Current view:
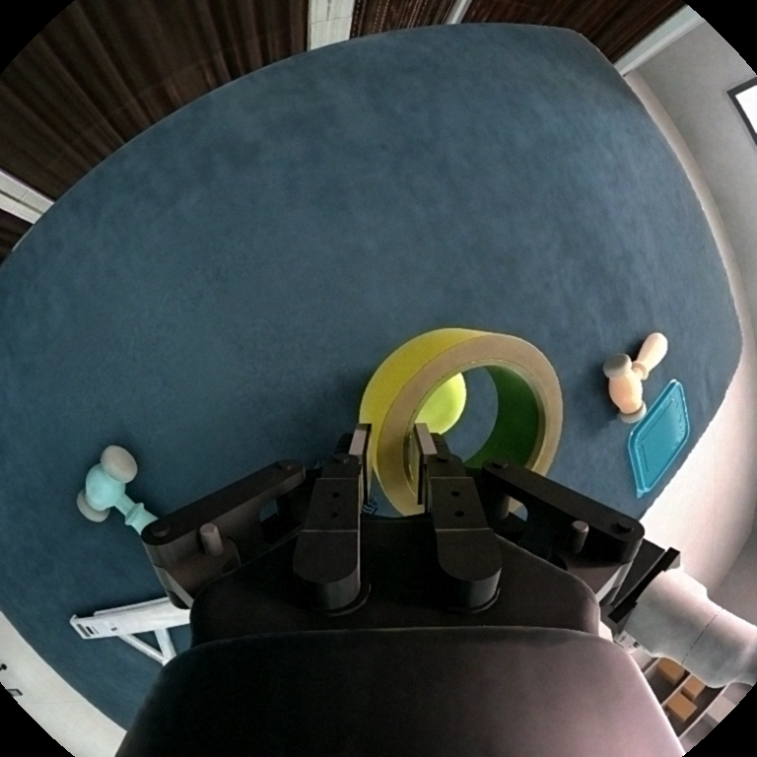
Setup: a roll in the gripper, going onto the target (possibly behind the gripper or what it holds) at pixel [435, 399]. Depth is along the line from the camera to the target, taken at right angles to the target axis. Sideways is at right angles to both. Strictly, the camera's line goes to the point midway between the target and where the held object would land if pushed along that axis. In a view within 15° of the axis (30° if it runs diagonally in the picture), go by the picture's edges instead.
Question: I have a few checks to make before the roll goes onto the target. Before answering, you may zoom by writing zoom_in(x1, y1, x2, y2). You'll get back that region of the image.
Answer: zoom_in(320, 280, 600, 560)
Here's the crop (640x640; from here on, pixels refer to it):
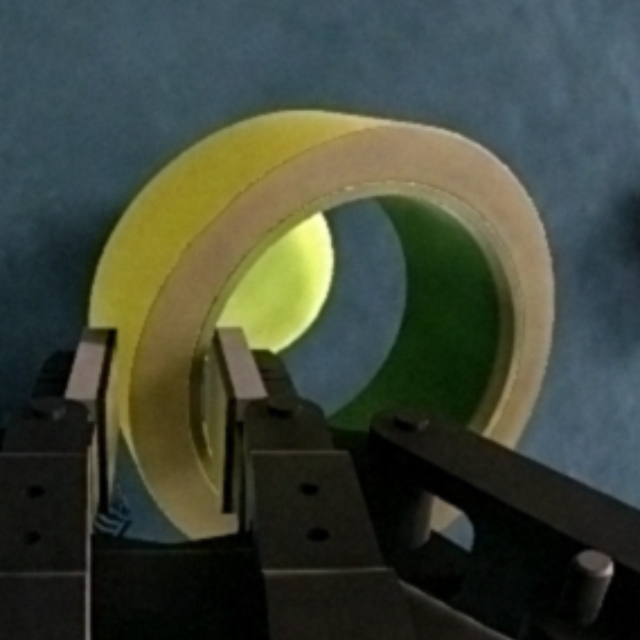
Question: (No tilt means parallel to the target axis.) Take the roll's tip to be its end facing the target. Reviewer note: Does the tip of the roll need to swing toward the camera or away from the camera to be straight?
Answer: The tip needs to swing 5° away from the camera.
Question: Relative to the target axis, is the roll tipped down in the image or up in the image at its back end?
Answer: down
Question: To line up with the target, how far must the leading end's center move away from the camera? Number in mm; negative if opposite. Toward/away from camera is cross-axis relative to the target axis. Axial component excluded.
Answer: -4.9
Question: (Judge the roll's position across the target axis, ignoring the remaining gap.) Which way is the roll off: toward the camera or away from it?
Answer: Away from the camera, 4.9 mm.
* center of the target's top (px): (263,272)
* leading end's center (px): (284,305)
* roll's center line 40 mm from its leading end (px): (354,357)
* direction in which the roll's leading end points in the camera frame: [-0.20, -0.19, 0.96]
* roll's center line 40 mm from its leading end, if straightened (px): (350,334)
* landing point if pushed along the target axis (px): (270,299)
